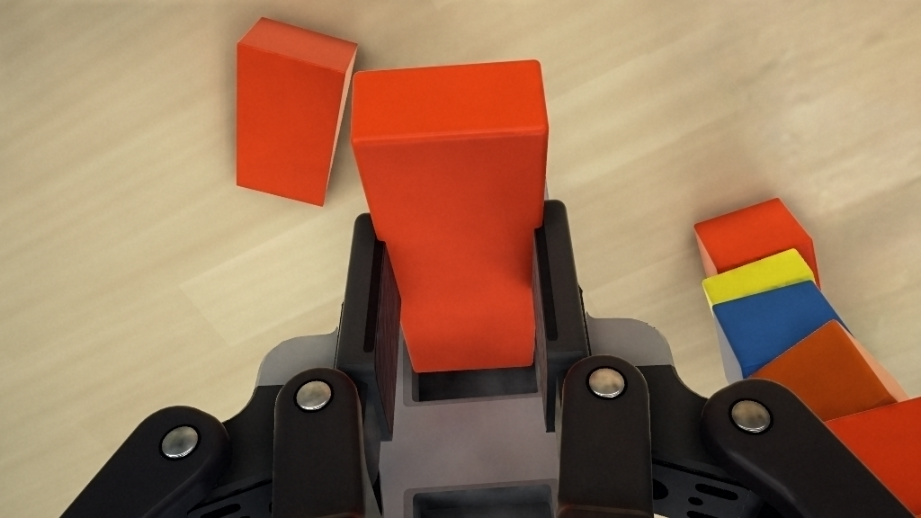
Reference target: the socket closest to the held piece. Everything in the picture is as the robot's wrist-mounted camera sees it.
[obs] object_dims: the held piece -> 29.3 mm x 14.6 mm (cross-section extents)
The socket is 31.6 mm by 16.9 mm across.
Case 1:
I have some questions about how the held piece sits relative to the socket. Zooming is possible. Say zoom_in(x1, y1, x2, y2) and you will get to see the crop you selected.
zoom_in(260, 50, 710, 500)
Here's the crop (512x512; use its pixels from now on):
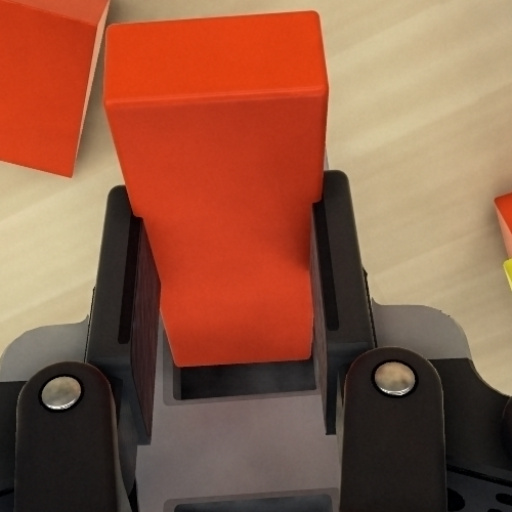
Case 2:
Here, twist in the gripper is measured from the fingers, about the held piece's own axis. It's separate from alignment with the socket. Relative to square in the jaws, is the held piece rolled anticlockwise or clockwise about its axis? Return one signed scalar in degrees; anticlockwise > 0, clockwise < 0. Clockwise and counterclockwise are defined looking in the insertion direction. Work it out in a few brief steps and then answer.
Across its leading end, its midline runs from (174, 337) to (308, 329)
Square in the fingers, that would run from (174, 336) to (308, 330)
So it's rolled about 1° anticlockwise
So: 1
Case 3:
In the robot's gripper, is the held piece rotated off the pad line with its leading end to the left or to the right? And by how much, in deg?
1° left
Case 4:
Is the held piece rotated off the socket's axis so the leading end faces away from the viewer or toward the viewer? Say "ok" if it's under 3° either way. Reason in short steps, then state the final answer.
If it were straight, the held piece would be seen about 27° from end-on
It's seen about 25° from end-on
Its back end leans 27 - 25 = 2° toward the viewer, so its leading end points away from the viewer
So: ok
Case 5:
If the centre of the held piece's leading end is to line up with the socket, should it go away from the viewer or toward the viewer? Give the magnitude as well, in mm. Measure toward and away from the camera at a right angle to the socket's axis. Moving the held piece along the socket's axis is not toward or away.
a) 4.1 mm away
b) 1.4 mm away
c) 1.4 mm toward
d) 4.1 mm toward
d
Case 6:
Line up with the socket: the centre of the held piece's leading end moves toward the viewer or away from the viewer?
toward
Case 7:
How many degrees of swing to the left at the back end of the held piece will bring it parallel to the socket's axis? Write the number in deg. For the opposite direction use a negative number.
1
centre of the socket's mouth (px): (243, 359)
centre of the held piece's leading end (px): (241, 333)
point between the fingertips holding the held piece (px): (230, 215)
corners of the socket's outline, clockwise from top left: (172, 330), (311, 319), (319, 389), (173, 400)
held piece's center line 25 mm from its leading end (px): (236, 280)
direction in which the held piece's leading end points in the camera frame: [0.05, 0.51, 0.86]
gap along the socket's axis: 4.3 mm
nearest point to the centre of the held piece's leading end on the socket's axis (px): (242, 350)
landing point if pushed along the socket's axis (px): (242, 342)
